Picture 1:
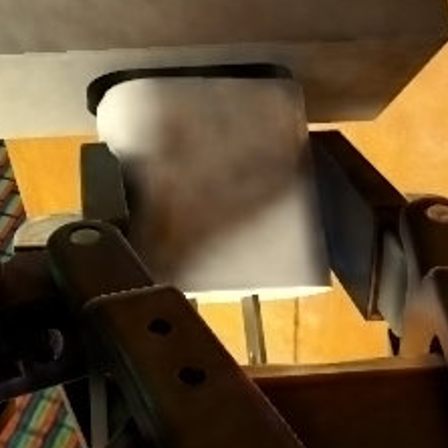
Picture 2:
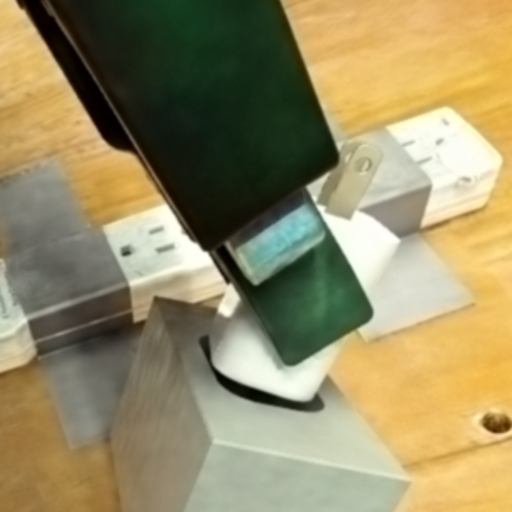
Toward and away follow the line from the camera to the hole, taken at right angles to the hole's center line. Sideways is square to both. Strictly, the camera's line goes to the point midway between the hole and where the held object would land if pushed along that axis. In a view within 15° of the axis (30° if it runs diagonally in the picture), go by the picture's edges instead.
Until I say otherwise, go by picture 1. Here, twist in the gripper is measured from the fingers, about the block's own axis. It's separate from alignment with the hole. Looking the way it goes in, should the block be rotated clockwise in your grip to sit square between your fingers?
No
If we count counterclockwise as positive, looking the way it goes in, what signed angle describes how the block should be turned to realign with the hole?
10°
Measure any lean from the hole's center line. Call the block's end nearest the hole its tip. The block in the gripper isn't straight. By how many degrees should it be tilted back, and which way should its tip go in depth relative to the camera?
4°, tip away from the camera
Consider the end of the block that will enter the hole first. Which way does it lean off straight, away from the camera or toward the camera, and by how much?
Toward the camera, 4°
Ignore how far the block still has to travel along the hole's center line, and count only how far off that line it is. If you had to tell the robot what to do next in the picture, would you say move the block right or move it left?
I'd say move it left.
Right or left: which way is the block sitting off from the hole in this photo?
right
